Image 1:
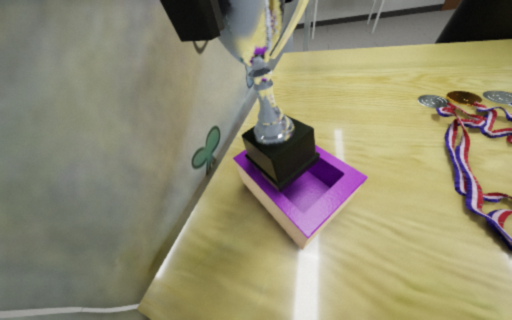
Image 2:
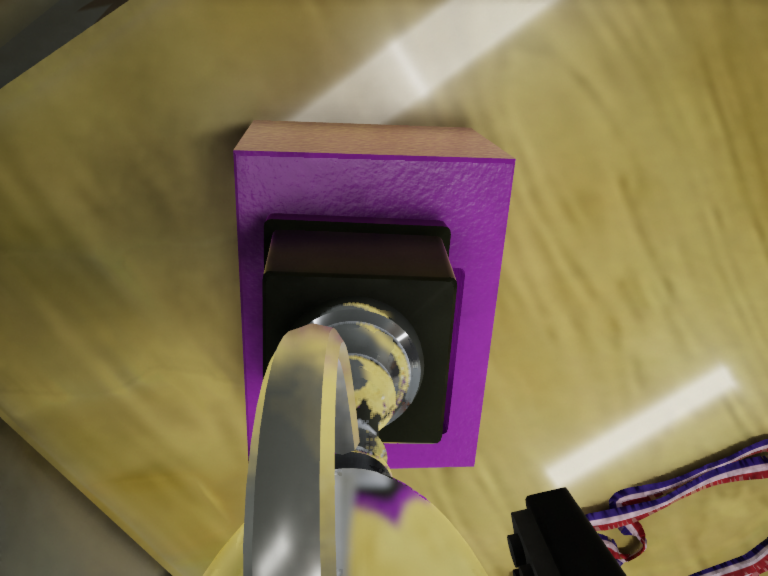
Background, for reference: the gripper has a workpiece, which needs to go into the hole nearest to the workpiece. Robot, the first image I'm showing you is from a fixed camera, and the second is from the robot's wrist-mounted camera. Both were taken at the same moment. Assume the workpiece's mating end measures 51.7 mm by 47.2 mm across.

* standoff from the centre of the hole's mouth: 5 mm
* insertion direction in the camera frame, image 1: [0.16, 0.61, 0.78]
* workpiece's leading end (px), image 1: (280, 159)
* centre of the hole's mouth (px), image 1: (298, 171)
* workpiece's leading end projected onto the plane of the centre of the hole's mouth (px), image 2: (352, 300)

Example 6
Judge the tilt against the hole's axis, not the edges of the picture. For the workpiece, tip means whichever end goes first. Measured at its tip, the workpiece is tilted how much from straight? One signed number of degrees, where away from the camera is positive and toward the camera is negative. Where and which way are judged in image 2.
+5°

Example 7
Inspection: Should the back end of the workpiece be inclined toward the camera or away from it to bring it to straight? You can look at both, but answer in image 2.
The back end should be inclined 5° away from the camera.
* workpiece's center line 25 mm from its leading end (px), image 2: (356, 345)
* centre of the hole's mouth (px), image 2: (368, 356)
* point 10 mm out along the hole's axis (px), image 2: (371, 374)
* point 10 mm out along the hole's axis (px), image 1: (299, 165)

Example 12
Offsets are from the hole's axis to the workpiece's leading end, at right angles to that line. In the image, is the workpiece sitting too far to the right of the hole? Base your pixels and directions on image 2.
No
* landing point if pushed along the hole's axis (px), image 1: (280, 163)
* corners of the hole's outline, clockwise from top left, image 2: (276, 266), (465, 267), (447, 434), (280, 437)
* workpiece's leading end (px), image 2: (353, 309)
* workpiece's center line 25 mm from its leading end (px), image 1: (276, 140)

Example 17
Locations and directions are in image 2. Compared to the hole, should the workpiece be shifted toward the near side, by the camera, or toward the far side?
Toward the far side, 19 mm.
